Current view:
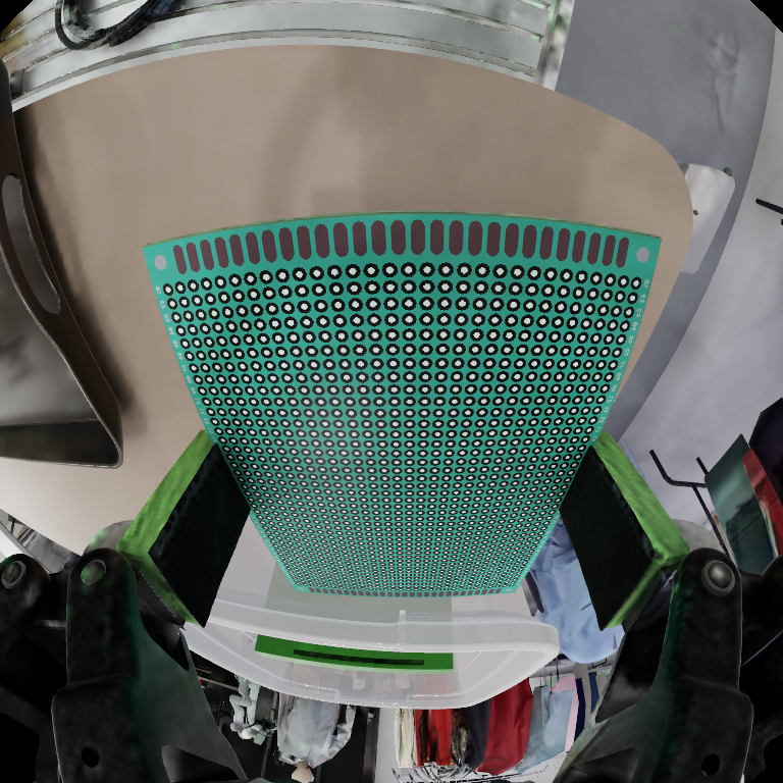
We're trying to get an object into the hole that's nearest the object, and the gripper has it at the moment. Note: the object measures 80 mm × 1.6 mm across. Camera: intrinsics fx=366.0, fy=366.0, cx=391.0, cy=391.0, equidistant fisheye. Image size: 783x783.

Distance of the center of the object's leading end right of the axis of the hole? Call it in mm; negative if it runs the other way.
27.7

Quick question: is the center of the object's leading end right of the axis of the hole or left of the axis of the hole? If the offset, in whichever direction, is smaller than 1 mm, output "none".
Right

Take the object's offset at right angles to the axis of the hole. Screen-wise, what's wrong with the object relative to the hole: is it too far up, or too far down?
It's too far up on the screen.

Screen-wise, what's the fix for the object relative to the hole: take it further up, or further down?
Take it further down on the screen.
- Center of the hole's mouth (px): (357, 659)
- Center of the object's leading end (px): (404, 595)
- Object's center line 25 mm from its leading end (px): (404, 567)
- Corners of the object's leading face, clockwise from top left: (296, 587), (514, 588), (514, 592), (295, 591)
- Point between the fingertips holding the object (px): (402, 448)
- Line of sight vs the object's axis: 21°
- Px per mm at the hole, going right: 1.6
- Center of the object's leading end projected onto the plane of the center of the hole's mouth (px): (402, 656)
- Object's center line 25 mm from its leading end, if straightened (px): (405, 566)
